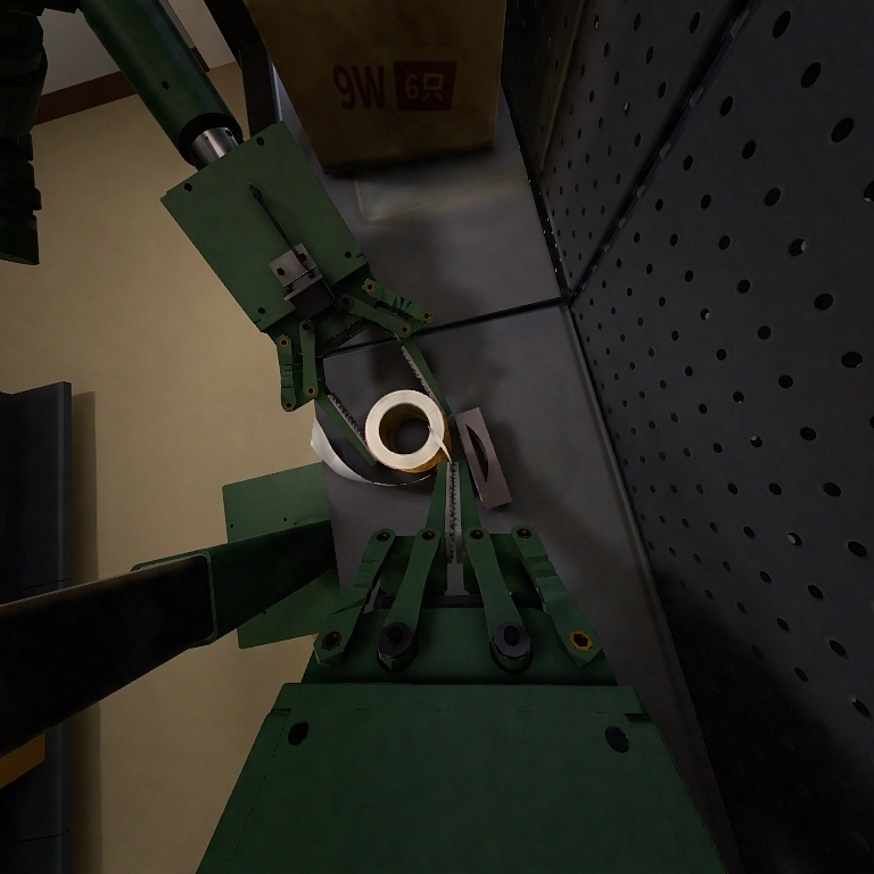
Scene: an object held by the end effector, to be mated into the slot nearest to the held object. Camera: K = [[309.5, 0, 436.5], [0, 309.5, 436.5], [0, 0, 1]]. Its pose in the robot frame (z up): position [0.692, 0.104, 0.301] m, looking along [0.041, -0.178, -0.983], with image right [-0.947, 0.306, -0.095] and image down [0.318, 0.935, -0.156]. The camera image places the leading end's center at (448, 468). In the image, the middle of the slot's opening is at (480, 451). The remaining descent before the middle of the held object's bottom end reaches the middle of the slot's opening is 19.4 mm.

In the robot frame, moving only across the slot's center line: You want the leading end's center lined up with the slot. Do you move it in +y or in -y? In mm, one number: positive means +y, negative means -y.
-7.0
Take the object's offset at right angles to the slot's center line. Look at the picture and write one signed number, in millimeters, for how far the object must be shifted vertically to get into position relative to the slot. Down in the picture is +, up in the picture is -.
-15.8 mm
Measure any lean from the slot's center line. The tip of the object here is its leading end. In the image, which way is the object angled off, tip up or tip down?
Tip down
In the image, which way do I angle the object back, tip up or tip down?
Tip up
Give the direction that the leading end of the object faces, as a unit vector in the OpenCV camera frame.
[0.08, 0.20, 0.98]
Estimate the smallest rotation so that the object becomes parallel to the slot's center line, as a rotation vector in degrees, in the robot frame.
[-2, 2, 0]
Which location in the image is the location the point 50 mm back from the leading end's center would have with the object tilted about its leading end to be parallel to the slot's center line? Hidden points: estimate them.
(443, 464)
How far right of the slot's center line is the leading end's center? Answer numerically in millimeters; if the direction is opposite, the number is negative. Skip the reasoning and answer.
-26.1
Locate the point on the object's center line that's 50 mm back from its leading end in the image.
(445, 461)
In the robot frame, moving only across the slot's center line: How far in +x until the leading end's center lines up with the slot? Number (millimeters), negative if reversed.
-29.7
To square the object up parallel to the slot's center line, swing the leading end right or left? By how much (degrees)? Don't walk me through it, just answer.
Right, 1.0 deg
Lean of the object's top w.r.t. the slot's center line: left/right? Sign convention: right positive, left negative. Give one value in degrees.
1.0
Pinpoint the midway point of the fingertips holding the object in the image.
(453, 476)
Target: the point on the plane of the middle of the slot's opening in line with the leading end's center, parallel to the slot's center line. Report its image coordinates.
(449, 470)
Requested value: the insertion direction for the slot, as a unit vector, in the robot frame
[0.00, 0.00, -1.00]
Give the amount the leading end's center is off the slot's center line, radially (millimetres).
30.5 mm
